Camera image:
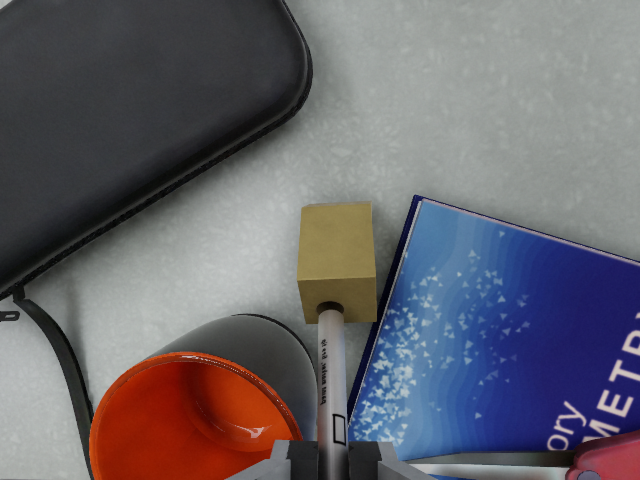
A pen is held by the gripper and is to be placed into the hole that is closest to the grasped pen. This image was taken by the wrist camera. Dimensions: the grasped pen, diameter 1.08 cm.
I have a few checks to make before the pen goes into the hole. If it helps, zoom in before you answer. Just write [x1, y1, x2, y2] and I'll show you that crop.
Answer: [280, 290, 390, 400]
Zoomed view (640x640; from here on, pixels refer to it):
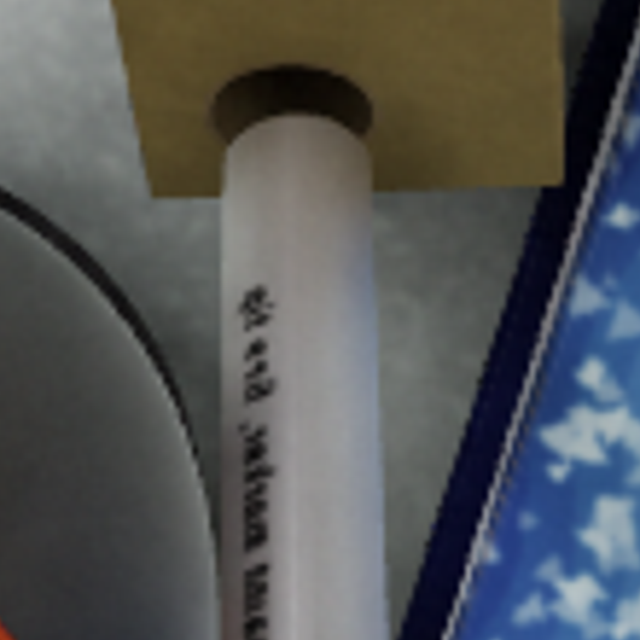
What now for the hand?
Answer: Tilt the pen's rear end 6° farther from the camera, pivoting on its leading end. Then push it straight in.
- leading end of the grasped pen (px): (296, 154)
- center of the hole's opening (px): (291, 114)
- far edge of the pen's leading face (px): (296, 201)
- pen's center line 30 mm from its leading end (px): (301, 501)
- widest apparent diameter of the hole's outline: 163 px
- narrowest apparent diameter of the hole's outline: 95 px
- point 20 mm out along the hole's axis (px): (289, 348)
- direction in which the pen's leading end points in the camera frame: [0.01, -0.65, 0.76]
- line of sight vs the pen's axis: 49°
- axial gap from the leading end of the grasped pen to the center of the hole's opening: 3.4 mm
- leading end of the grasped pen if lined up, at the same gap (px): (291, 152)
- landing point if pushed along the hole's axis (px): (297, 116)
